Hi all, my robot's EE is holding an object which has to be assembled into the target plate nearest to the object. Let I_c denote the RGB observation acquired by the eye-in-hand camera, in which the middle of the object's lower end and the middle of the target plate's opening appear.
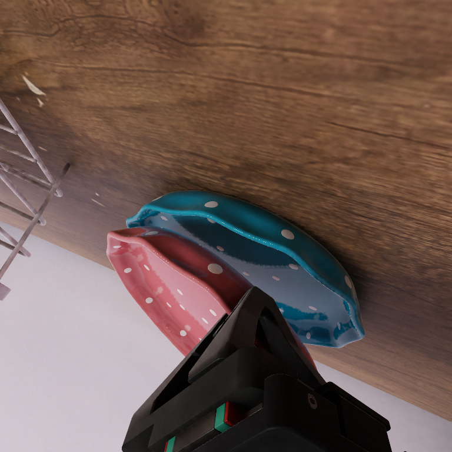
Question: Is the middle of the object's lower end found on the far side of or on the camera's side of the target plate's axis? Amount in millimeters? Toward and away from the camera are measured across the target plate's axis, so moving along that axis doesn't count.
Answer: Hard to tell from this view: probably between 11.0 mm to the camera's side and 1.0 mm to the far side. A closer look or another angle would help.
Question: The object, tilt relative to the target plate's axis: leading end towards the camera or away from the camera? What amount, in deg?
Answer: Away, 5°
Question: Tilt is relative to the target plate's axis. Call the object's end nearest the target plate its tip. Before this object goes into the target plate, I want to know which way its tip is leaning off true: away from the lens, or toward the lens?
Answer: Away from the lens
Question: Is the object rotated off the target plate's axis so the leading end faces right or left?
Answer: Right
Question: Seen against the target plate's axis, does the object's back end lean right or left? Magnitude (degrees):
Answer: Left, 14°
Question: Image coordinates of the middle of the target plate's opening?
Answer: (234, 286)
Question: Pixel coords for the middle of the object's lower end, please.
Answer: (219, 314)
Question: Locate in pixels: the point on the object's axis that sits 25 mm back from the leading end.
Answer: (197, 339)
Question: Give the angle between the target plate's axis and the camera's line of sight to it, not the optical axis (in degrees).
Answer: 72°
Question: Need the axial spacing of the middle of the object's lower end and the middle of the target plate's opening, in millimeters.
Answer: 26.2 mm
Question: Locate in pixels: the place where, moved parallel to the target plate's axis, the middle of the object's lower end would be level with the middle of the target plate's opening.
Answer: (234, 285)
